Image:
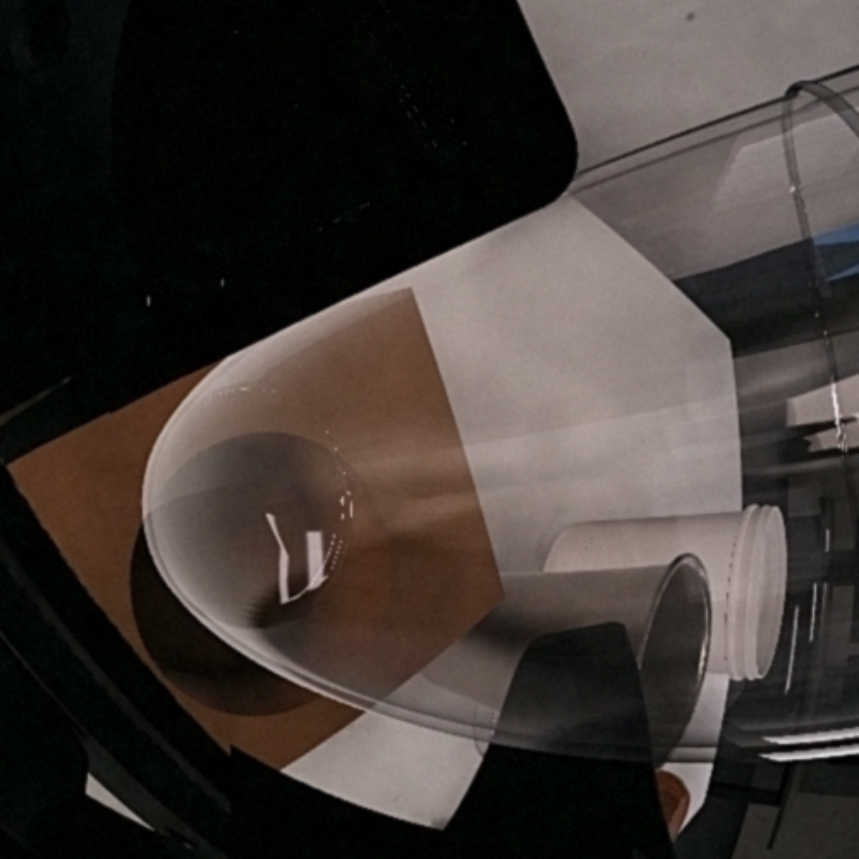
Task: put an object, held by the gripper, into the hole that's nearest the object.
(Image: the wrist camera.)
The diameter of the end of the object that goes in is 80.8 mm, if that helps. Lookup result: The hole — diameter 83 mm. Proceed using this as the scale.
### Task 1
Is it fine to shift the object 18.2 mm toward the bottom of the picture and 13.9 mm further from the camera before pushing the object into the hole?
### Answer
Not yet. Tilt the object's back end 6° toward the bottom of the picture and 8° nearer to the camera, pivoting on its leading end. Then make that move, and push it straight in.
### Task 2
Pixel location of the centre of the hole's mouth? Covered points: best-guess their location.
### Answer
[276, 578]
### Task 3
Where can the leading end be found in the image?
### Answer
[253, 506]
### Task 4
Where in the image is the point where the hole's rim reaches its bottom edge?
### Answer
[250, 716]
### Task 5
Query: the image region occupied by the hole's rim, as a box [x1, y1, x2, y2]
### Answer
[130, 432, 389, 716]
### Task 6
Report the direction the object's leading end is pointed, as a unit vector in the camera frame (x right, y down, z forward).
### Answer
[-0.67, 0.21, 0.71]
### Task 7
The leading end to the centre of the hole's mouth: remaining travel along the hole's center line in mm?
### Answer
5.7 mm
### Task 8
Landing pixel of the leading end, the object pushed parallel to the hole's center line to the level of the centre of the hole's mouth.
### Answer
[244, 505]
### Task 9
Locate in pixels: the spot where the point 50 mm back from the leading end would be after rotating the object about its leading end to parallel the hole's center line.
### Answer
[373, 513]
